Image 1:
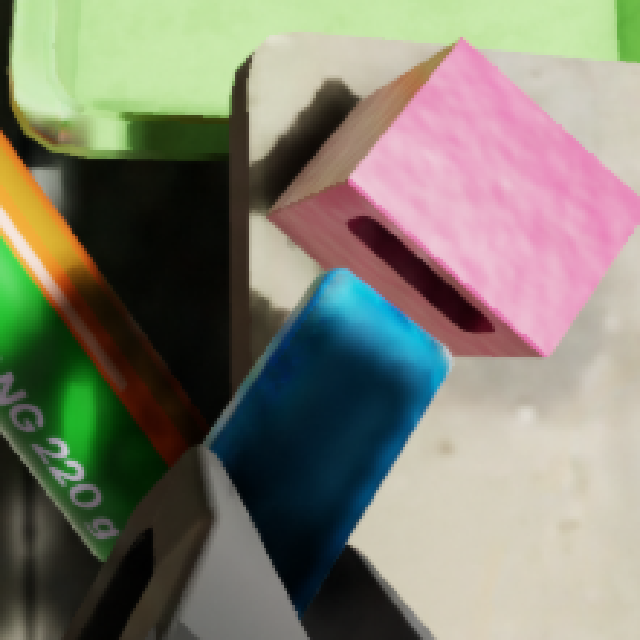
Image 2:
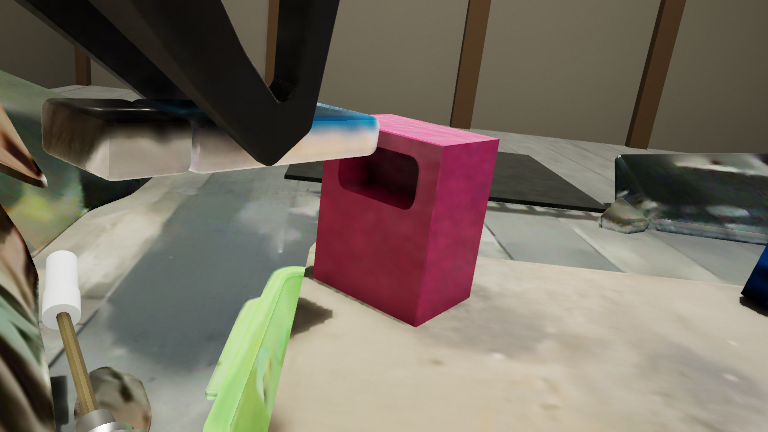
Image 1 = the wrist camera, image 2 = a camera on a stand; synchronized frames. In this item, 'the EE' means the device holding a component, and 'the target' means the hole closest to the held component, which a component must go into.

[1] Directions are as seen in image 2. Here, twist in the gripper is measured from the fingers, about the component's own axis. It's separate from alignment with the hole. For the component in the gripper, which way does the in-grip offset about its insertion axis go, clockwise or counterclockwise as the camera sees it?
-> counterclockwise

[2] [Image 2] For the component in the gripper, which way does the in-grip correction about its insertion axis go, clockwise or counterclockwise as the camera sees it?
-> clockwise

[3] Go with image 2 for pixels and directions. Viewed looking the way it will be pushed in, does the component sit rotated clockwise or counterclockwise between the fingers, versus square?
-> counterclockwise

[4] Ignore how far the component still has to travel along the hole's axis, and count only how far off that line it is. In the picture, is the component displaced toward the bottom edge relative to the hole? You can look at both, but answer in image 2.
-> No

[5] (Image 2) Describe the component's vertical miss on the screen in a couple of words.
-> Too far up

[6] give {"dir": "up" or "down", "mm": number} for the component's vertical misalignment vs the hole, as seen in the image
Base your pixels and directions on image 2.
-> {"dir": "up", "mm": 14.1}

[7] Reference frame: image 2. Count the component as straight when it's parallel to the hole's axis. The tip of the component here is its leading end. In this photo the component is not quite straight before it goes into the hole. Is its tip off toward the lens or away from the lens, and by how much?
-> Away from the lens, 4°

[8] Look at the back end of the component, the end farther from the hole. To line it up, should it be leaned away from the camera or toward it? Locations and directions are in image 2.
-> Away
